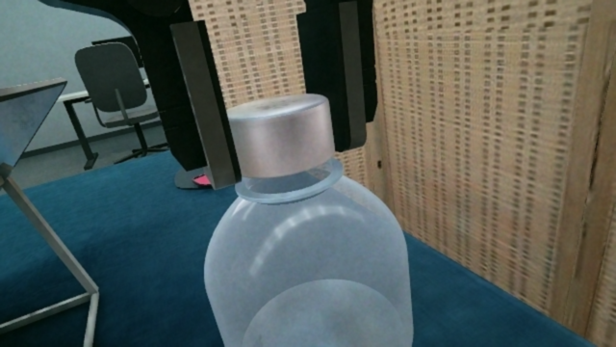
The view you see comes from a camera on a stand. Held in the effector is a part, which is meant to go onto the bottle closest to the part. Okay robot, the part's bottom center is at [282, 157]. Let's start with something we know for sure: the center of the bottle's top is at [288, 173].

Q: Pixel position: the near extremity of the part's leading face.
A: [286, 176]
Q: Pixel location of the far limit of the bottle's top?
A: [285, 157]
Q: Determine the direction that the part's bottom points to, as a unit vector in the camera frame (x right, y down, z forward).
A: [0.15, 0.92, 0.36]
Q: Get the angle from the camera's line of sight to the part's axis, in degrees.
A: 72°
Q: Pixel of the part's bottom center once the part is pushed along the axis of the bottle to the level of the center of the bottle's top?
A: [285, 172]
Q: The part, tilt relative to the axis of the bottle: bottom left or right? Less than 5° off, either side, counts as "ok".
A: ok
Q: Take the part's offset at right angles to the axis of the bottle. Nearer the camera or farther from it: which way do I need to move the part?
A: Nearer the camera.
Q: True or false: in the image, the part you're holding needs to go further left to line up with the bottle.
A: False
